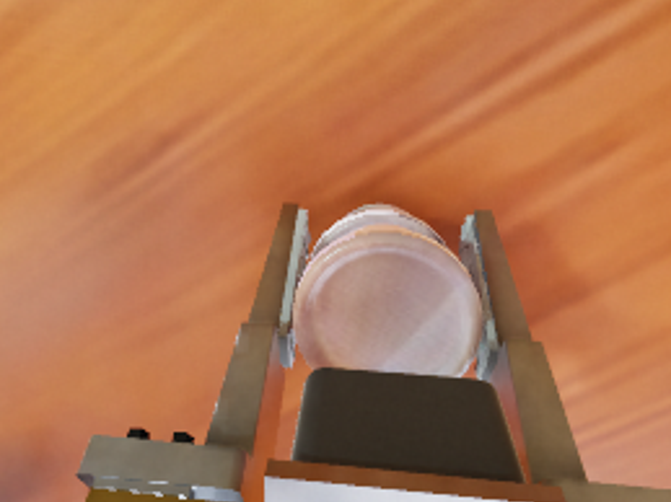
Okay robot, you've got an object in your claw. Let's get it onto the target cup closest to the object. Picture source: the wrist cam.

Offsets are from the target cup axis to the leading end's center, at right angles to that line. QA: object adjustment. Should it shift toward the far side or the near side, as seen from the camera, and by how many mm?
Far side, 4.5 mm
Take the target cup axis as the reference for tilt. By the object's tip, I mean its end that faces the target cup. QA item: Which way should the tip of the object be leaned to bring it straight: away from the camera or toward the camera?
The tip should be leaned 4° toward the camera.
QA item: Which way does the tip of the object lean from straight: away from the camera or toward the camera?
The tip leans 4° away from the camera.
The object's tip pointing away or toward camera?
away
